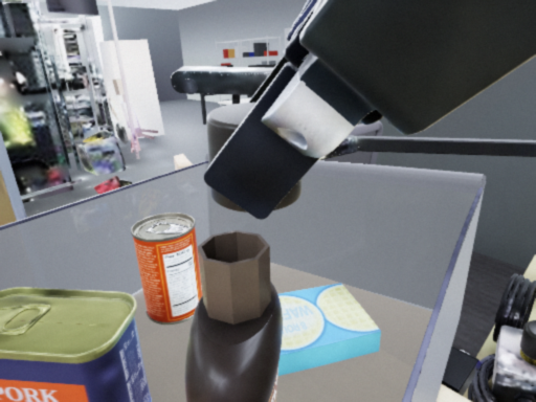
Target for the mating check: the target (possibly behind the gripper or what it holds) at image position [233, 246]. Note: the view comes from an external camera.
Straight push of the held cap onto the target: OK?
Not yet. Swing the held cap's rear end 7 degrees away from the camera, pivoting on its lower end. Shift the held cap 9.0 mm left and 2.1 mm towards the camera. Then slide it straight on.
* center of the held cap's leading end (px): [256, 190]
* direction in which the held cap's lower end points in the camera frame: [0.01, 0.88, 0.47]
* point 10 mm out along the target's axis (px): [231, 220]
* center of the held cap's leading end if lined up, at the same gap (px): [229, 194]
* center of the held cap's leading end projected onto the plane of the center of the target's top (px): [258, 241]
